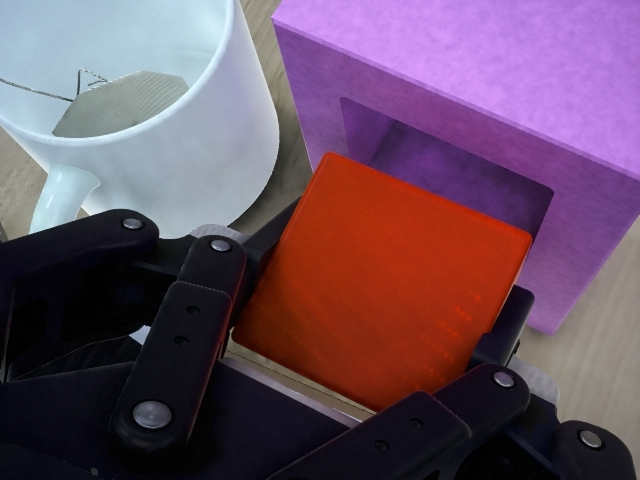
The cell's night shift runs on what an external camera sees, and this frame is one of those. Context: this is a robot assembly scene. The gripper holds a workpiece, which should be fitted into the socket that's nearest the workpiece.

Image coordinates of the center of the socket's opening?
[438, 189]

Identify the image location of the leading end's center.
[430, 218]

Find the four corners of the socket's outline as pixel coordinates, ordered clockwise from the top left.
[339, 93], [555, 190], [522, 268], [354, 188]

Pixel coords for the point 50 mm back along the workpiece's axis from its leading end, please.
[347, 394]

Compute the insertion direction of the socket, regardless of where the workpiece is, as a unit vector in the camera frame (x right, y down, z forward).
[0.50, -0.83, 0.25]

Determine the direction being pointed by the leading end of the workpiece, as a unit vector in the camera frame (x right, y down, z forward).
[0.44, -0.88, 0.16]

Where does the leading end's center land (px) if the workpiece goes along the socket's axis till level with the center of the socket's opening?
[444, 195]

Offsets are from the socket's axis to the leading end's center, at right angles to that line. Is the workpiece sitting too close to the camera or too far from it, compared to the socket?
Too far

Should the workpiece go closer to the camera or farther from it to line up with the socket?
Closer

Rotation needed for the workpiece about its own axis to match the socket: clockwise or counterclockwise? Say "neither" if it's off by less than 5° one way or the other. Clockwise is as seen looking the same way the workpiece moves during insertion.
neither

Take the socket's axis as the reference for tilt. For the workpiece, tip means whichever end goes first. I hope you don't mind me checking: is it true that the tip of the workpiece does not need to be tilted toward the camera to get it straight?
Yes

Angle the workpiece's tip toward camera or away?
away

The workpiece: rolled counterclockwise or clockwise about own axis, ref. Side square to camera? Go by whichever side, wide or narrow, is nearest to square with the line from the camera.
Counterclockwise

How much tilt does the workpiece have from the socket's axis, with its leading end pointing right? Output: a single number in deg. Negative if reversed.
-4
